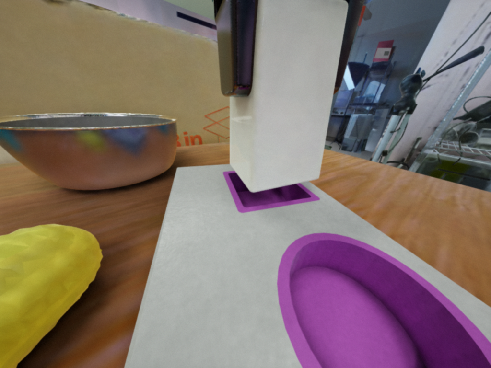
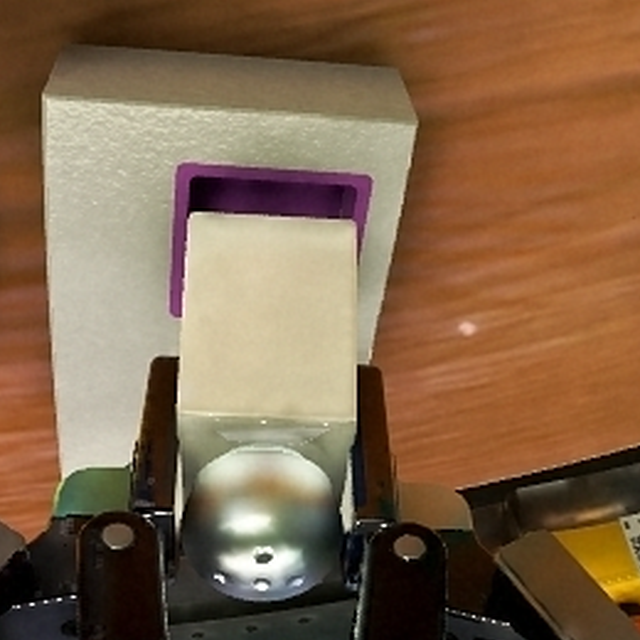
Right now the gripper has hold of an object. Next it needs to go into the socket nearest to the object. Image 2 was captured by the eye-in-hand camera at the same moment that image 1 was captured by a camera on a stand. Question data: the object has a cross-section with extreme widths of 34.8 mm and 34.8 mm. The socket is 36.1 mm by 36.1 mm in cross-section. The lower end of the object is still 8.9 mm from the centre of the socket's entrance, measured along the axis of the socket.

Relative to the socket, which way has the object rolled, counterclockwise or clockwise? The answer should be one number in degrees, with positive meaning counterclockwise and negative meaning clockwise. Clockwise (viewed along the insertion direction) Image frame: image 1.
2.6
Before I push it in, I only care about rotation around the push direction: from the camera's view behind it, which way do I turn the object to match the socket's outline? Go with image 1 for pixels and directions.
Clockwise
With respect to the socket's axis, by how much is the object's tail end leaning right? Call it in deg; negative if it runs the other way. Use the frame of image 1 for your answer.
-3.6
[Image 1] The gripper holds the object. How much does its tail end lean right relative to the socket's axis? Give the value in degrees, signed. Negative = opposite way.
-3.6
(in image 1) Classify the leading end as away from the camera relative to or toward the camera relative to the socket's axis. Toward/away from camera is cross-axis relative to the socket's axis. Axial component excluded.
Toward
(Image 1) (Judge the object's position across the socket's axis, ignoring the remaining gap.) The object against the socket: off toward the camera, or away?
toward the camera
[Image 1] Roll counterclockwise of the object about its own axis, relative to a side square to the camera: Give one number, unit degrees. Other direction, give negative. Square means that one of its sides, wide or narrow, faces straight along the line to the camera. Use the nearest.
29.8
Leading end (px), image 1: (269, 171)
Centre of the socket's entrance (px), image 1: (265, 183)
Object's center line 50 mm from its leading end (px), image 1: (278, 43)
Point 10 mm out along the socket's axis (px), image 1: (267, 167)
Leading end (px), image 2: (268, 281)
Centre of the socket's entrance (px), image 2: (266, 249)
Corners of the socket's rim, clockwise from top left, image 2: (190, 175), (358, 185), (336, 315), (182, 307)
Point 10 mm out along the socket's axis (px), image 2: (268, 277)
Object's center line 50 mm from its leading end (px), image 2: (264, 450)
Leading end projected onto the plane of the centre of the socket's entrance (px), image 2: (267, 257)
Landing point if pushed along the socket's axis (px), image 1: (267, 185)
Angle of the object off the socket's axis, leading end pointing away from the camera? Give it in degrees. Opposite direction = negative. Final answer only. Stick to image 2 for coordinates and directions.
1.6
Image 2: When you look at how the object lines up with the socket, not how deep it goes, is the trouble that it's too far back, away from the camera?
Yes
